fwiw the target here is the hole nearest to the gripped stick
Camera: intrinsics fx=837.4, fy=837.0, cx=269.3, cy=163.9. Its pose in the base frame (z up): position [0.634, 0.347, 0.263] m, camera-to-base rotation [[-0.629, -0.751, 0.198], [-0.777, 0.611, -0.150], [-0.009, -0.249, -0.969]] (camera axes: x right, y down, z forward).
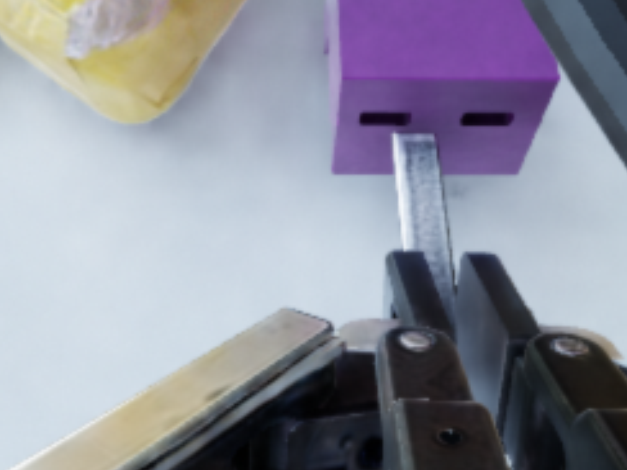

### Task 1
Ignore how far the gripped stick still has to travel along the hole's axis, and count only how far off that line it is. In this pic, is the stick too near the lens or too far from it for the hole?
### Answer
Too far
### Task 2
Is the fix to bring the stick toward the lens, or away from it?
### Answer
Toward the lens, 3.8 mm.
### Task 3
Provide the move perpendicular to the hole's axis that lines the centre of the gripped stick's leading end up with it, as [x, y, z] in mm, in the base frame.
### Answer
[5.1, 4.8, 2.5]
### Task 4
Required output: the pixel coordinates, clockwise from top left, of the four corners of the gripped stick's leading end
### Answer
(392, 130), (437, 130), (435, 140), (390, 140)
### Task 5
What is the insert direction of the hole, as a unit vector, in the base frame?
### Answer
[0.73, -0.60, -0.32]
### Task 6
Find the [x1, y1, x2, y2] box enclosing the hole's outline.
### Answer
[358, 111, 412, 125]
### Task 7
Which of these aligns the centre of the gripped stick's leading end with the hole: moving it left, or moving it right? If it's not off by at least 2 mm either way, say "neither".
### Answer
left
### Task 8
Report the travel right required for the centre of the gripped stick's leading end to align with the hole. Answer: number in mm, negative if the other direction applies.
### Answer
-6.4
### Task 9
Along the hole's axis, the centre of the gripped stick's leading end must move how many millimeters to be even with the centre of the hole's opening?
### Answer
2.9 mm
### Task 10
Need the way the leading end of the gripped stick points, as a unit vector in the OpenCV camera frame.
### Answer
[0.01, -0.82, 0.57]
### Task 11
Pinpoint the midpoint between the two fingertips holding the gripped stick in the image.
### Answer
(437, 295)
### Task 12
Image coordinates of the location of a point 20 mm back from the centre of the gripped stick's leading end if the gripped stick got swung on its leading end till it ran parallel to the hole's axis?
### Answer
(420, 208)
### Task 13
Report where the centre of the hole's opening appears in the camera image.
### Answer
(385, 118)
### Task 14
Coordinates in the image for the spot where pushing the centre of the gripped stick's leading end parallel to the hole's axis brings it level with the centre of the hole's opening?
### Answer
(412, 125)
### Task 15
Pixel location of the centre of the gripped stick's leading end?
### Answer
(413, 135)
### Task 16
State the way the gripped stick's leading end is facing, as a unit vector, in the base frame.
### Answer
[0.72, -0.60, -0.35]
